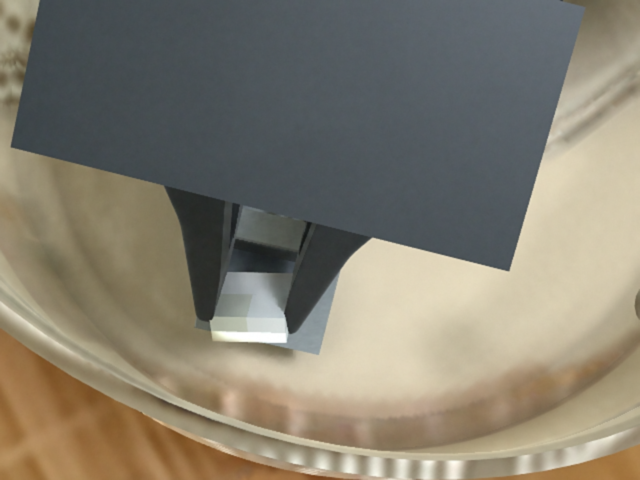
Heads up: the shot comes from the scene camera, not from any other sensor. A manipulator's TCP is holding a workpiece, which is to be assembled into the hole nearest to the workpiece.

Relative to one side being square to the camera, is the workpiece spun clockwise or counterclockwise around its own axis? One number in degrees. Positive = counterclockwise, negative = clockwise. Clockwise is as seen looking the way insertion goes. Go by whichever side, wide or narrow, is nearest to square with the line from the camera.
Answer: 17
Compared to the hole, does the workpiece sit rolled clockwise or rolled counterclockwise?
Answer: counterclockwise
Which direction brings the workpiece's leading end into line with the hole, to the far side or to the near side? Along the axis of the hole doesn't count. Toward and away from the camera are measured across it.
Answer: far side
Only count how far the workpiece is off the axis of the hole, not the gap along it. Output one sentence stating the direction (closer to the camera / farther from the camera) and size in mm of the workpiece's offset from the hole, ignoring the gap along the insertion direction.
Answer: The workpiece is 8.1 mm closer to the camera.
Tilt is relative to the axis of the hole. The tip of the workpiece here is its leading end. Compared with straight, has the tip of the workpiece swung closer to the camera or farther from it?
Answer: farther
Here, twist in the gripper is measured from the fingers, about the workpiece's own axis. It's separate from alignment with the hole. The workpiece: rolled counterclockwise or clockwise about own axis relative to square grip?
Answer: counterclockwise
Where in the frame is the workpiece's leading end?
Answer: (259, 284)
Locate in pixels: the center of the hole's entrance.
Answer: (269, 264)
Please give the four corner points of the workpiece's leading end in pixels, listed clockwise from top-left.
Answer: (222, 271), (294, 273), (296, 297), (226, 296)
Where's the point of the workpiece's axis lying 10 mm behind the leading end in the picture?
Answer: (252, 314)
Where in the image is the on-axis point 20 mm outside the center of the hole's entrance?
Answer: (255, 321)
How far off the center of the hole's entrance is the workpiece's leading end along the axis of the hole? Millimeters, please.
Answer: 17.5 mm
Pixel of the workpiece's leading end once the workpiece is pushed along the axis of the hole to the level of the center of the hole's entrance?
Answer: (272, 235)
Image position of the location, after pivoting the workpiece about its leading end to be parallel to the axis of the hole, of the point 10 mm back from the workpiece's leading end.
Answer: (251, 315)
